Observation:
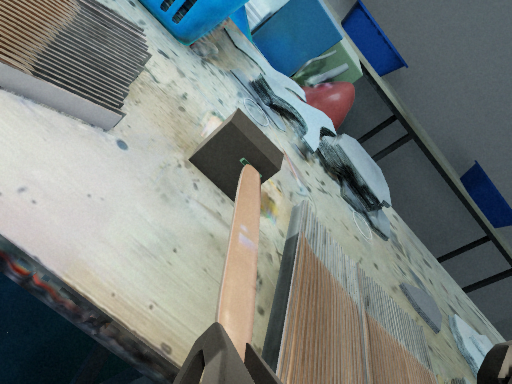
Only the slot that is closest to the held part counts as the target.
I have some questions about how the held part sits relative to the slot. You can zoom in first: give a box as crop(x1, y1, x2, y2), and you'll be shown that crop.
crop(190, 120, 290, 220)
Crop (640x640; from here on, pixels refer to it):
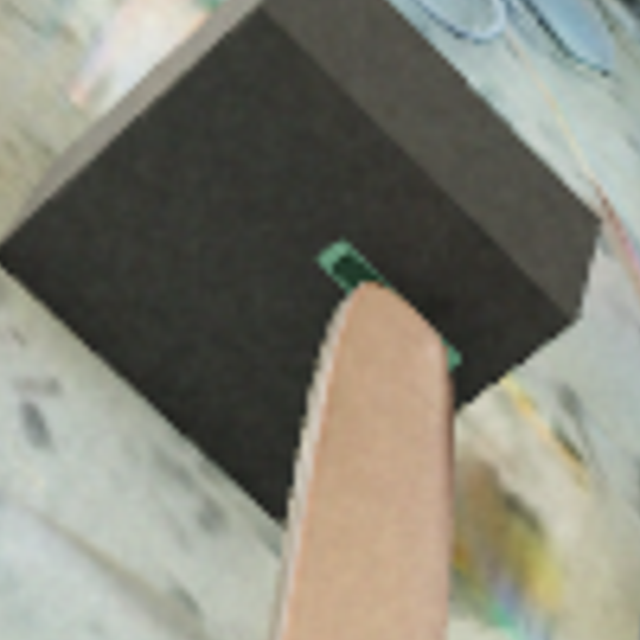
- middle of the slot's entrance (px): (390, 309)
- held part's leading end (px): (398, 310)
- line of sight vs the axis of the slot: 30°
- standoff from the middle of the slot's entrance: 6.6 mm
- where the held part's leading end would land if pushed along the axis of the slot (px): (406, 288)
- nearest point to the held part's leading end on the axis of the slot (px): (382, 332)

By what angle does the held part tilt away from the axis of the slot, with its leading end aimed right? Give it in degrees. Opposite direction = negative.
-6

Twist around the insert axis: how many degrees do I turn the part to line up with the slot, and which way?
5°, clockwise

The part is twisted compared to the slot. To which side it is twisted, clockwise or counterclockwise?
Counterclockwise

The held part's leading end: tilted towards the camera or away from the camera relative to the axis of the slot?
away

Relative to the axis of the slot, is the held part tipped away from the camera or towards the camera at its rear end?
towards

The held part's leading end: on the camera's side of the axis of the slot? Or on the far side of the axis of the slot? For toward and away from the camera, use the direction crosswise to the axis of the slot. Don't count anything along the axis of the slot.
camera's side

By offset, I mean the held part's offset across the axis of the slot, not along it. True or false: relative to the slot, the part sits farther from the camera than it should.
False
